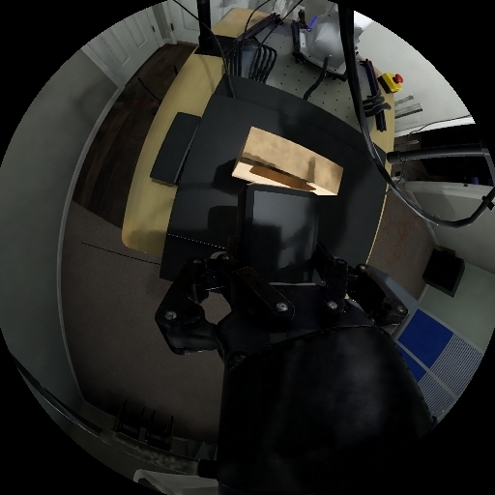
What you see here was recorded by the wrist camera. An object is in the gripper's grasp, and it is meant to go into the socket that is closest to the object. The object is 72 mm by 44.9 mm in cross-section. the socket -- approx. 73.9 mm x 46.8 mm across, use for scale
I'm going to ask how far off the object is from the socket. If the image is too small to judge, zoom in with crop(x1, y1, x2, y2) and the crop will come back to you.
crop(210, 80, 410, 280)
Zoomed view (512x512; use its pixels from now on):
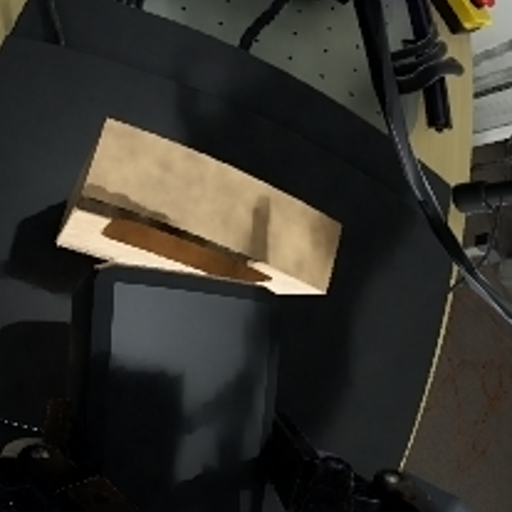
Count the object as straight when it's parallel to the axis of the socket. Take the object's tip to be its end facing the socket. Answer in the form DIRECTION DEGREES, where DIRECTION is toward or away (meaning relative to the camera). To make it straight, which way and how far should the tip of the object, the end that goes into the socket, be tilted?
toward 2.4
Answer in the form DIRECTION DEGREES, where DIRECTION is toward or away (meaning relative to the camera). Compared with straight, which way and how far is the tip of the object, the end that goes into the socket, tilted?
away 2.4
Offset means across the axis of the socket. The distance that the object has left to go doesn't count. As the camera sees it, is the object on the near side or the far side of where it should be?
the near side
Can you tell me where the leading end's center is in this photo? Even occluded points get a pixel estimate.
x=175, y=278
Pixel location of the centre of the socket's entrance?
x=184, y=253
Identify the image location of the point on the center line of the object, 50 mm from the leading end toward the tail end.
x=167, y=412
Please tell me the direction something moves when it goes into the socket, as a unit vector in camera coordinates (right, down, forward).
[0.28, -0.94, -0.20]
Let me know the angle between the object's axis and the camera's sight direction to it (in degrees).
78.7°
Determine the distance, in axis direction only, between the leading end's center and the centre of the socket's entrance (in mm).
17.2 mm
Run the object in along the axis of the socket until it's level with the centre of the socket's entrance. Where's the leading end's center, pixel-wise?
x=188, y=236
